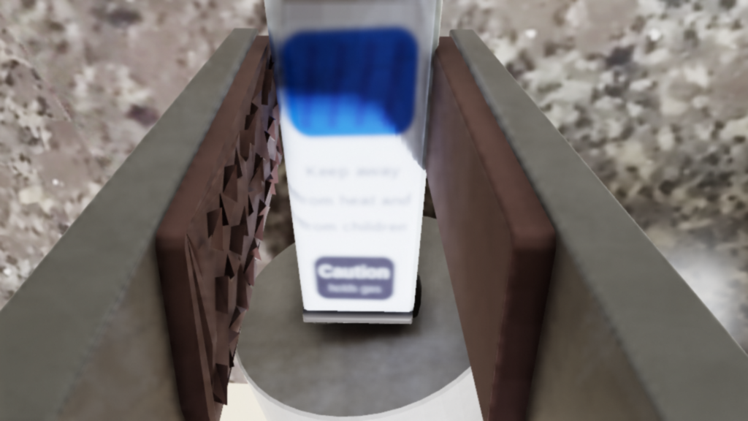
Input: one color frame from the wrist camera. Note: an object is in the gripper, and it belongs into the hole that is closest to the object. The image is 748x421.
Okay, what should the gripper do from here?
Tilt the object's back end 12° to the left and 3° further from the camera, pivoting on its leading end. Turn it 6° clockwise, as seen from its back end. Shift the object 1.7 mm to the right and 4.8 mm further from the camera. Then slide it straight in.
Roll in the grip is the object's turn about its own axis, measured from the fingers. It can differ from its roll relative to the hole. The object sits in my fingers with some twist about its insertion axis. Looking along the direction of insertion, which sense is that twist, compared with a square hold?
Clockwise
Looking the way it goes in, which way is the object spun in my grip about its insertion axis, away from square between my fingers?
Clockwise
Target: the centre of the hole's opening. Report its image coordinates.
[366, 298]
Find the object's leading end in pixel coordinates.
[358, 303]
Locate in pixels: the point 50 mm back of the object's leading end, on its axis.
[361, 52]
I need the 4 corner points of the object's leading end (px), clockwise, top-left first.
[307, 282], [409, 284], [412, 326], [302, 324]
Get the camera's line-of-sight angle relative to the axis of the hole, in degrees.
46°
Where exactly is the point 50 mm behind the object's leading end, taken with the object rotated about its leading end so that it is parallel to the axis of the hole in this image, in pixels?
[284, 57]
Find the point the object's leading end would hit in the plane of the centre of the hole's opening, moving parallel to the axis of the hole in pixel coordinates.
[362, 318]
